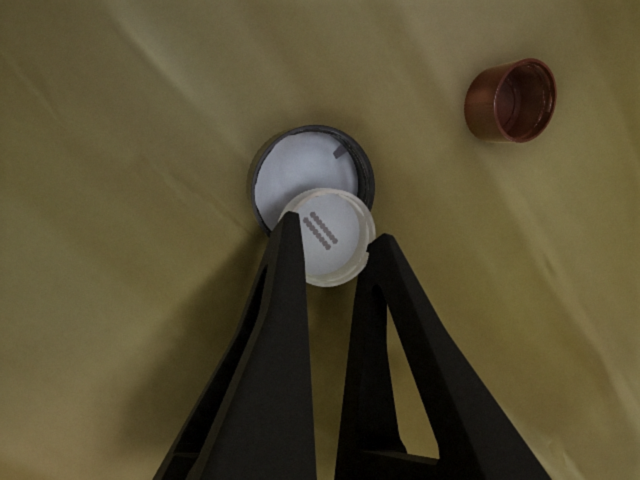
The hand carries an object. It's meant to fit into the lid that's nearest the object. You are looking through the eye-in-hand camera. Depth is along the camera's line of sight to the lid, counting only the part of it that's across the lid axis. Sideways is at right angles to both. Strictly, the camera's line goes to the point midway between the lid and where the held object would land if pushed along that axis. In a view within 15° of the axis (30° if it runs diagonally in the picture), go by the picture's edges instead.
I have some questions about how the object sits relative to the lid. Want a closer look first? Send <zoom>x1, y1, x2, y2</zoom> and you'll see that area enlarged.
<zoom>110, 50, 440, 380</zoom>
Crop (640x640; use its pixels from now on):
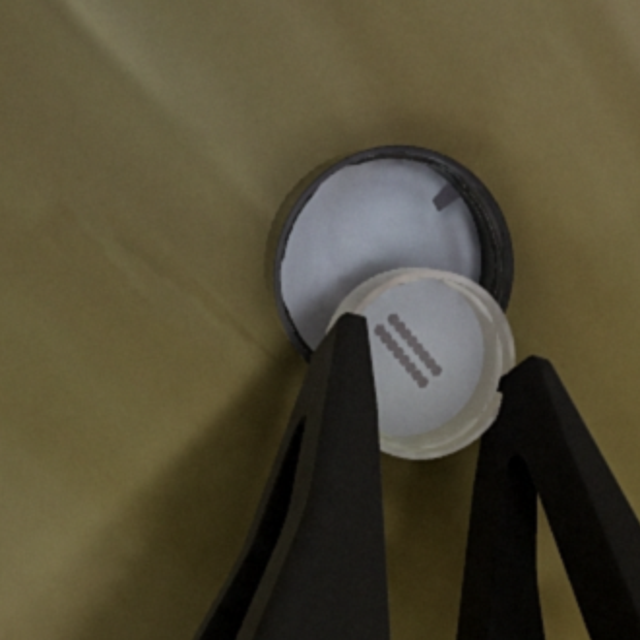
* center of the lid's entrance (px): [400, 277]
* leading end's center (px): [407, 355]
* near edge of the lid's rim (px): [297, 211]
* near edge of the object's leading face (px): [332, 312]
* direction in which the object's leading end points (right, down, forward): [-0.32, -0.18, 0.93]
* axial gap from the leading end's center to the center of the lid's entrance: 3.6 mm
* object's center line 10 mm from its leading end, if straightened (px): [426, 371]
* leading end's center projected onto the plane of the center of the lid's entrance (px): [400, 351]
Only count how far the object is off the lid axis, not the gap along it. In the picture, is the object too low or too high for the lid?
It's too low in the picture.
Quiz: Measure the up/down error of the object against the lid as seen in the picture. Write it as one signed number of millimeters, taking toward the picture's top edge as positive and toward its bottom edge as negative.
-10.9 mm
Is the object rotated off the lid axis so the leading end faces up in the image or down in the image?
down
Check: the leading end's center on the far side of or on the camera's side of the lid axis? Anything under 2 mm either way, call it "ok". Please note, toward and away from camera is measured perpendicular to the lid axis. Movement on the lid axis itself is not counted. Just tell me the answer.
far side
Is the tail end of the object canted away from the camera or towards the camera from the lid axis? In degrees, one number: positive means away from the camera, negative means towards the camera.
-3
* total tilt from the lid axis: 5 degrees
